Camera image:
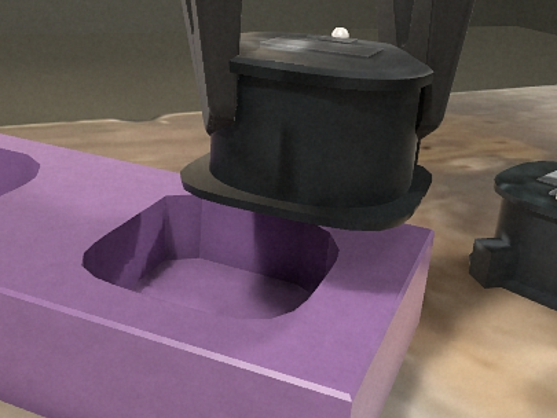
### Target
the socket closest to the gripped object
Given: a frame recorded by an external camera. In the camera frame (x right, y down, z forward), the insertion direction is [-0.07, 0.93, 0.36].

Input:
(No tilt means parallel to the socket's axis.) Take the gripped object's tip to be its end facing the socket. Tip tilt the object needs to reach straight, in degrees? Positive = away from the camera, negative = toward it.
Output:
+2°
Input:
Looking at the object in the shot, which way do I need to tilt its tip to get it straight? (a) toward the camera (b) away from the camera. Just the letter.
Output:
b
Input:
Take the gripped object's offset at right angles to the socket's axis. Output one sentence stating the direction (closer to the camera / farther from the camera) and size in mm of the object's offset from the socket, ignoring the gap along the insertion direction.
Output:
The object is 1 mm farther from the camera.
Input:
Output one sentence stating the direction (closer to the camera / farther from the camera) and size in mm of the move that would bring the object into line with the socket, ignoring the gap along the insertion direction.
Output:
Move it 1 mm closer to the camera.
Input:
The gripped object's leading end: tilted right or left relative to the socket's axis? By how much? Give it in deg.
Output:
0°
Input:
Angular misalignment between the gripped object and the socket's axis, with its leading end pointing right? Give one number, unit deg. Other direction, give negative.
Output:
0
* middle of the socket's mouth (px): (220, 247)
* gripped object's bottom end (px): (312, 179)
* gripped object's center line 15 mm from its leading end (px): (321, 86)
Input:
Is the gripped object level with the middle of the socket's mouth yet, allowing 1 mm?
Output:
no
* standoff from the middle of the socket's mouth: 13 mm
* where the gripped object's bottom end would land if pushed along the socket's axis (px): (305, 251)
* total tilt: 2°
